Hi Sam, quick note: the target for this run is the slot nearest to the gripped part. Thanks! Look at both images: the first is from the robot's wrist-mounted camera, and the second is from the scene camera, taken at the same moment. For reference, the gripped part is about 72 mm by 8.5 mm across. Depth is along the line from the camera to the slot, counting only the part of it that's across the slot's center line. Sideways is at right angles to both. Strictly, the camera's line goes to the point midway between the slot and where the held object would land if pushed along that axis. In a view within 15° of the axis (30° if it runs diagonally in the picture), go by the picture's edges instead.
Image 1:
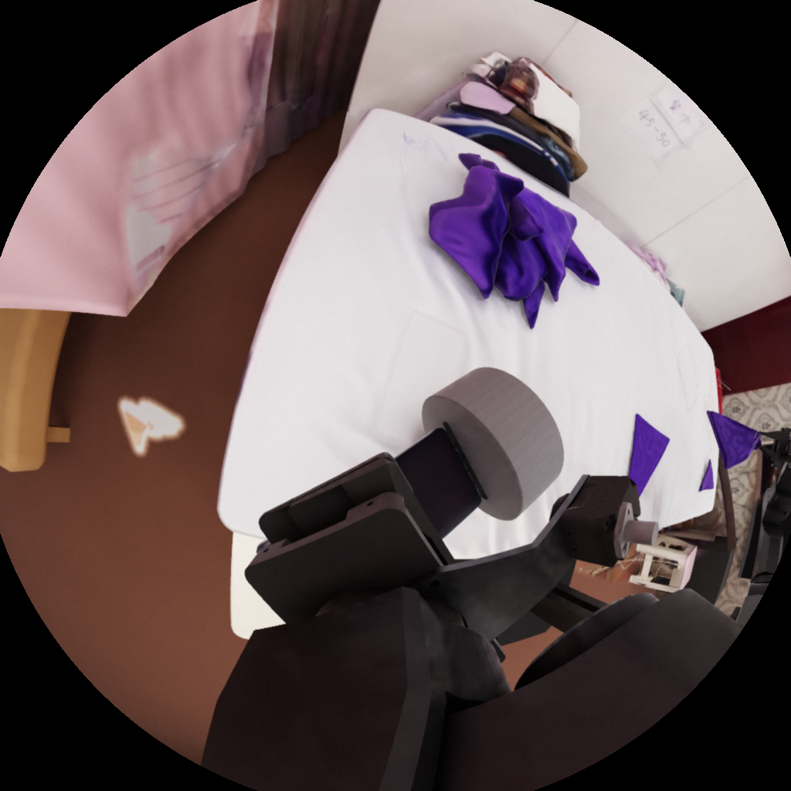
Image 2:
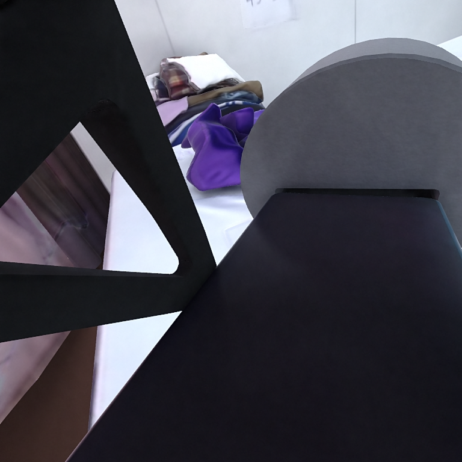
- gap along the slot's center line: 3.9 mm
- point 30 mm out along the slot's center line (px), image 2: (336, 235)
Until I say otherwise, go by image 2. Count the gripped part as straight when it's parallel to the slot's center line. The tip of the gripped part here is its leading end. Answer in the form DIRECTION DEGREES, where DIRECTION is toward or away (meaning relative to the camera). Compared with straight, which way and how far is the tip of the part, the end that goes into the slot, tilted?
away 8
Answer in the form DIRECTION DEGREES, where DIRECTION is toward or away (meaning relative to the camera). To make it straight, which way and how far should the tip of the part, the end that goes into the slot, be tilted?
toward 8
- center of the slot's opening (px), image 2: (344, 196)
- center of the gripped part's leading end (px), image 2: (343, 201)
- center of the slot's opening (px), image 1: (466, 462)
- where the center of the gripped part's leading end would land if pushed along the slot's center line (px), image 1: (466, 462)
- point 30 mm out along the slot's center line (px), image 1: (435, 484)
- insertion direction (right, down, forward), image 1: [0.83, -0.47, 0.30]
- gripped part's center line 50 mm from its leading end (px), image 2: (329, 264)
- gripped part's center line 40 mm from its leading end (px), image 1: (423, 496)
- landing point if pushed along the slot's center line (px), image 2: (344, 196)
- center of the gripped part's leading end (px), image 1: (462, 465)
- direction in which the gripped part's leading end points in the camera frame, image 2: [0.45, -0.53, 0.72]
